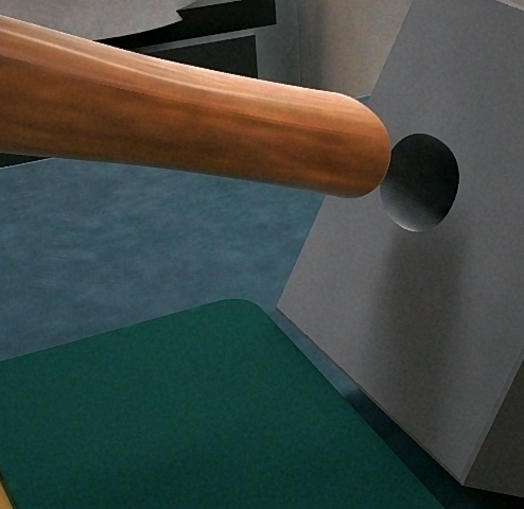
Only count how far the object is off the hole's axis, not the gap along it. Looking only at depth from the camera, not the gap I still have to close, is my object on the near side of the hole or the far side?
It's on the near side.
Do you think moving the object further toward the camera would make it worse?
Yes
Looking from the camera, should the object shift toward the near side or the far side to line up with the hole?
Far side
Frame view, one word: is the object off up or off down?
up
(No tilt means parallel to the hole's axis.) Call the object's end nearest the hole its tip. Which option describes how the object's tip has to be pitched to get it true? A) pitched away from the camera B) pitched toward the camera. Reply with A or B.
B
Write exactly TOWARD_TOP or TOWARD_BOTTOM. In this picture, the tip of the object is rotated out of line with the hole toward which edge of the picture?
TOWARD_TOP
